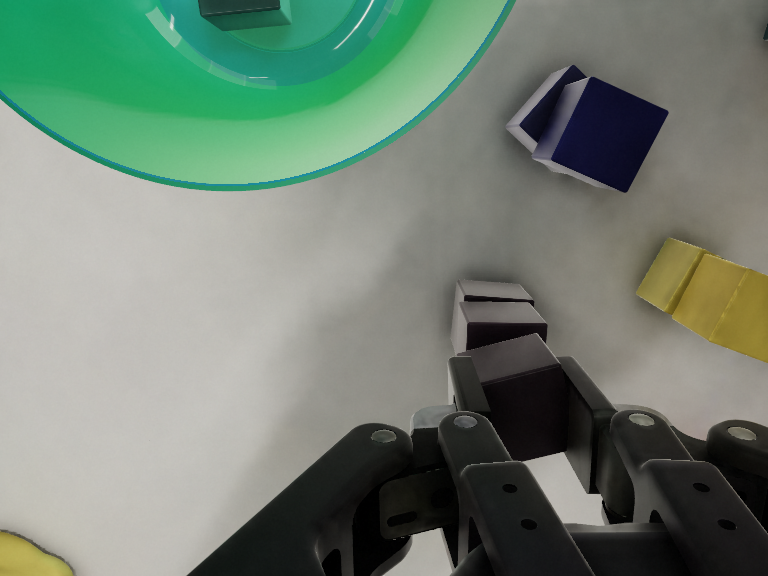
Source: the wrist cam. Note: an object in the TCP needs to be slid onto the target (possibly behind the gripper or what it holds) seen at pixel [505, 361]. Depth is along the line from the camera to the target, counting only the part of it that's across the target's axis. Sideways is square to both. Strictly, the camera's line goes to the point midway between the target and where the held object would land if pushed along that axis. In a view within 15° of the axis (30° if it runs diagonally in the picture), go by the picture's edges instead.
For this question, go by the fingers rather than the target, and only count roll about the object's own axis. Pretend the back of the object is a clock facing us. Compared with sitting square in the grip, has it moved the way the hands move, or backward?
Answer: It has moved backward, 15°.
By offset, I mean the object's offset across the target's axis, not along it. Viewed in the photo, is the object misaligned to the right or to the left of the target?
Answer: Left
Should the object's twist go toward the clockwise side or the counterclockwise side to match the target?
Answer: clockwise
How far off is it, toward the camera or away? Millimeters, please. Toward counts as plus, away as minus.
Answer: -1.9 mm
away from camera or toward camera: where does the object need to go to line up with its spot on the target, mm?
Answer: toward camera, 1.9 mm
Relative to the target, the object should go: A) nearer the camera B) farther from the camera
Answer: A
